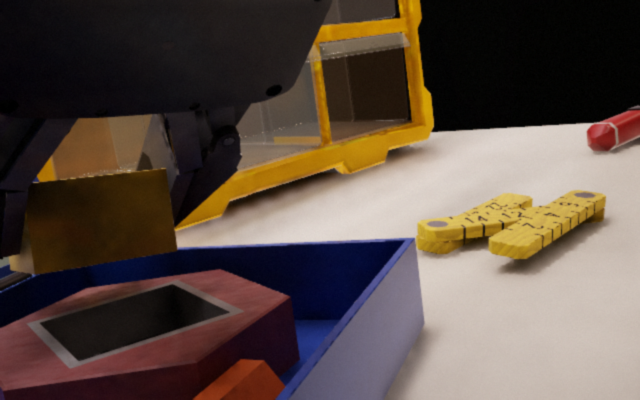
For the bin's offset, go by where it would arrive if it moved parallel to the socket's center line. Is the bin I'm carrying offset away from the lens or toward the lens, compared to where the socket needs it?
It's offset away from the lens.
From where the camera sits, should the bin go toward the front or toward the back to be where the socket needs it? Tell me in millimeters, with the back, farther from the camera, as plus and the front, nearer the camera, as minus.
-21 mm
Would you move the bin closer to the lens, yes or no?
Yes
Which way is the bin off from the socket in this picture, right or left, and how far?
Left, 9 mm
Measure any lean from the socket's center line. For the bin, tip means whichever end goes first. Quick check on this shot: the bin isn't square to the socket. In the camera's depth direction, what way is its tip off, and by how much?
Toward the camera, 10°
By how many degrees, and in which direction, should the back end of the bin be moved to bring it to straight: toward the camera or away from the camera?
10°, toward the camera
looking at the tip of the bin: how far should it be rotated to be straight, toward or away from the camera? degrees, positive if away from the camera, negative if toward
+10°
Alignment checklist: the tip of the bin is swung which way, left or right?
left
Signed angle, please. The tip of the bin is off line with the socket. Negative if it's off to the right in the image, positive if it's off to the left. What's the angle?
3°
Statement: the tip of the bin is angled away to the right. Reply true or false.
false
